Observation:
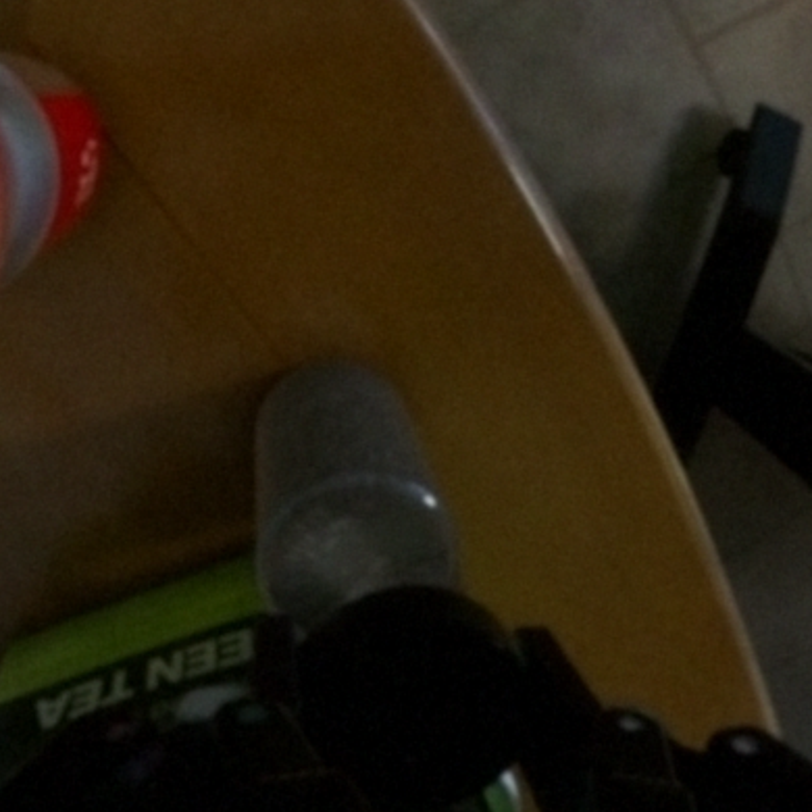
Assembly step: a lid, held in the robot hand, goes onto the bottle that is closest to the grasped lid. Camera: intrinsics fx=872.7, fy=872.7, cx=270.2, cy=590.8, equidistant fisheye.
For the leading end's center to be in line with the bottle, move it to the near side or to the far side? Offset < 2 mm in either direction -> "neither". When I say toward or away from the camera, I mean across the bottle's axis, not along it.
near side
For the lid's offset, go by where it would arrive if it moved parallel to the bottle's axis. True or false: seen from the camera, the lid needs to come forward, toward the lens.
True
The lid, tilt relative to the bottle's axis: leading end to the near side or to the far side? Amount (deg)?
far side, 4°
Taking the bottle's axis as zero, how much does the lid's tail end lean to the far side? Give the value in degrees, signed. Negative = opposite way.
-4
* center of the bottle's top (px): [361, 573]
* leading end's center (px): [405, 688]
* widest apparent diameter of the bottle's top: 179 px
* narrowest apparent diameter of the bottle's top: 151 px
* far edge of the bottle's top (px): [377, 644]
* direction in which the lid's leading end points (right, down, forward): [0.01, -0.49, 0.87]
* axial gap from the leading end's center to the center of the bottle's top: 25 mm
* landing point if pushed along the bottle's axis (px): [389, 615]
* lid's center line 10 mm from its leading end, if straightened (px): [412, 723]
